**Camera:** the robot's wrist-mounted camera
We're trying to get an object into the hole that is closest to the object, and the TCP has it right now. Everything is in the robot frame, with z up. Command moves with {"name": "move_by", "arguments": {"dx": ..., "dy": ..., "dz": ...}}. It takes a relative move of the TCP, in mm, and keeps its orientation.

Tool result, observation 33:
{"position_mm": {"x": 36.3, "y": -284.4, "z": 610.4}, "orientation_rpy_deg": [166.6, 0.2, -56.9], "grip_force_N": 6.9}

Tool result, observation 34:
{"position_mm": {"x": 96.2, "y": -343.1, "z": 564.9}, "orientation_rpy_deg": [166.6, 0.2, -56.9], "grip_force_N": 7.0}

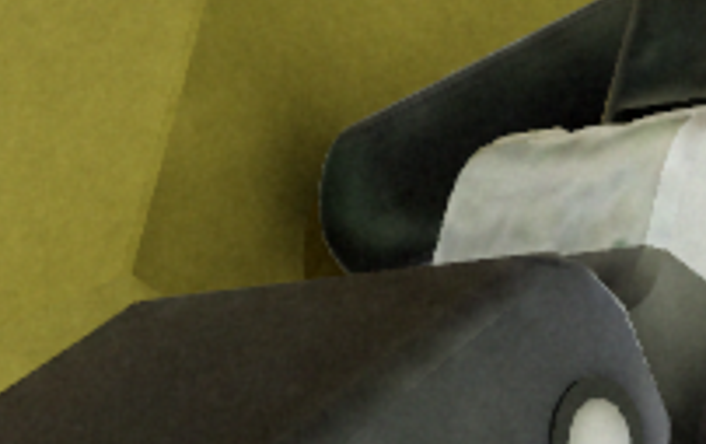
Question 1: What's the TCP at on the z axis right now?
564.9 mm
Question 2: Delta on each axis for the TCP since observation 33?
{"x": 59.9, "y": -58.7, "z": -45.5}
